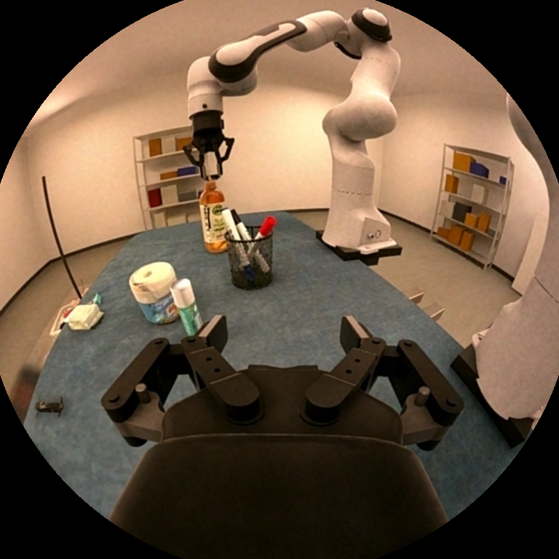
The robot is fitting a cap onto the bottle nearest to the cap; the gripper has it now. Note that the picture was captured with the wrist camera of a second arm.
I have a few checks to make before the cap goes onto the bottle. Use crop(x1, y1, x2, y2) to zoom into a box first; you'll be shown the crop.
crop(170, 140, 270, 240)
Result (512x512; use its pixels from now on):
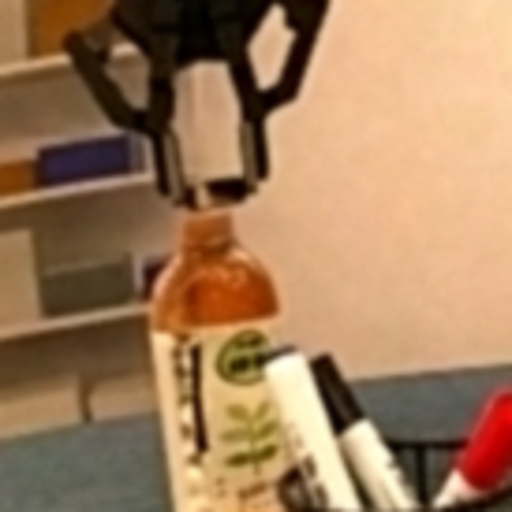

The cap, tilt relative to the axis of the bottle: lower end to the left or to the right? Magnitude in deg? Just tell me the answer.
right, 4°

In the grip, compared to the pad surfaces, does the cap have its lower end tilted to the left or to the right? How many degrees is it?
Can't tell exactly from this view: somewhere between 5° left and 25° right. I'd look again from closer, or from another side.

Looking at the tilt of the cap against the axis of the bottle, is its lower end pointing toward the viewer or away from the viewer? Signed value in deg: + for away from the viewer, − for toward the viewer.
-6

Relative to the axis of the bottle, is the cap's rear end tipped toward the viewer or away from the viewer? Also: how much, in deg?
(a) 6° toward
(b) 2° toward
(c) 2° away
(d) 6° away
d
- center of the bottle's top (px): (206, 215)
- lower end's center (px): (218, 208)
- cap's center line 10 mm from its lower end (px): (215, 189)
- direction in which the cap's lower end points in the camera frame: [0.10, 0.89, 0.45]
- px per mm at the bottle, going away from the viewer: 0.1
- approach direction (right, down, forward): [0.01, 0.85, 0.52]
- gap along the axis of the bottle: 2 mm
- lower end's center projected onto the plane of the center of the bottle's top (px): (218, 212)
